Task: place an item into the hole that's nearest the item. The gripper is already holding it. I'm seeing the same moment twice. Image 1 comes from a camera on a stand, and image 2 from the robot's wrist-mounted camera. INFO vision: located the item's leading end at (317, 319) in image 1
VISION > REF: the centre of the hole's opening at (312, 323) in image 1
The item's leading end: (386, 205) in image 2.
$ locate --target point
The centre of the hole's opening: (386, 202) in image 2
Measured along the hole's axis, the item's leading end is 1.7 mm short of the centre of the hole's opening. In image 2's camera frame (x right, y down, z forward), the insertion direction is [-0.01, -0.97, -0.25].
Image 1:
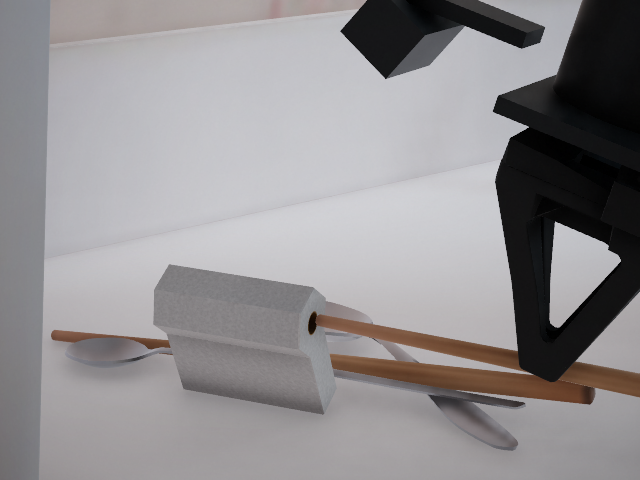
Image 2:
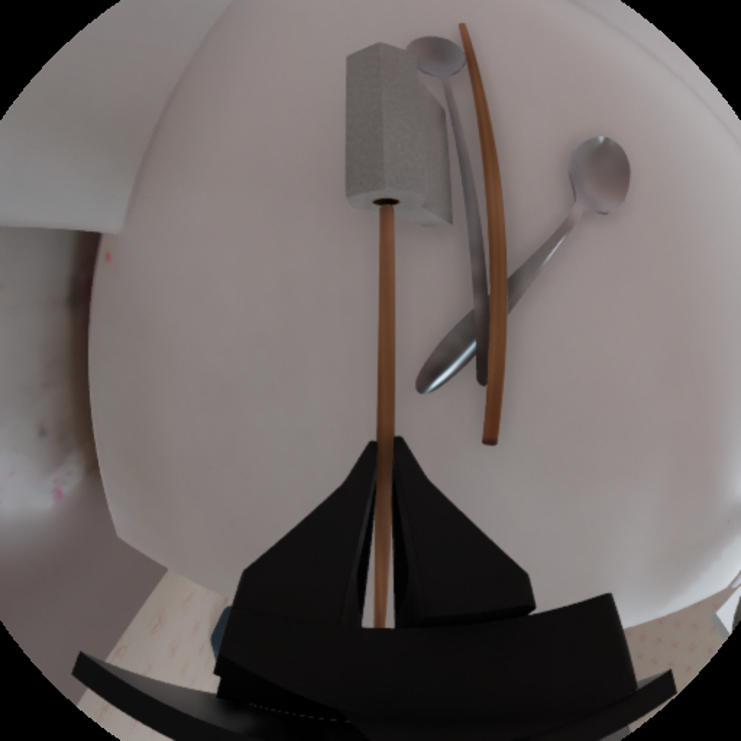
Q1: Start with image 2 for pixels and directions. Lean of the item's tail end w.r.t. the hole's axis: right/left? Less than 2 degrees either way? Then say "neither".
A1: neither
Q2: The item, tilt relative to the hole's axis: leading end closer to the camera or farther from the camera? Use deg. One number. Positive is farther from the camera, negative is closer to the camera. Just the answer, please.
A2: -2
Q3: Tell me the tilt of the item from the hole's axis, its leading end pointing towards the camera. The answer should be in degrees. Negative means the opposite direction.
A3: 2
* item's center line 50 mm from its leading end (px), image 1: (440, 344)
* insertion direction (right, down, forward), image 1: [-0.92, -0.14, 0.37]
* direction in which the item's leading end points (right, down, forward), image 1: [-0.91, -0.17, 0.37]
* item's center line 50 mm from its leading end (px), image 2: (386, 356)
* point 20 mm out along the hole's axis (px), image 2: (387, 260)
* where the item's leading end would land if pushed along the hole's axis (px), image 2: (386, 200)
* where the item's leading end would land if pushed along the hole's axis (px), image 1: (313, 319)
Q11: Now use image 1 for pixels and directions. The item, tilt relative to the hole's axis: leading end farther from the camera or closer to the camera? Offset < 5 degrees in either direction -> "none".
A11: none
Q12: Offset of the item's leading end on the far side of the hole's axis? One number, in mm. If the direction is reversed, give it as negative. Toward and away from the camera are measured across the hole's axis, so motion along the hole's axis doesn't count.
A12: -0.3
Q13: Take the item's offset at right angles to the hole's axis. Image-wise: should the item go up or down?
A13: Down
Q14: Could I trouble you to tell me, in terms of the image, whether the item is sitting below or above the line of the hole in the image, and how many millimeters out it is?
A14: Above, 1.6 mm
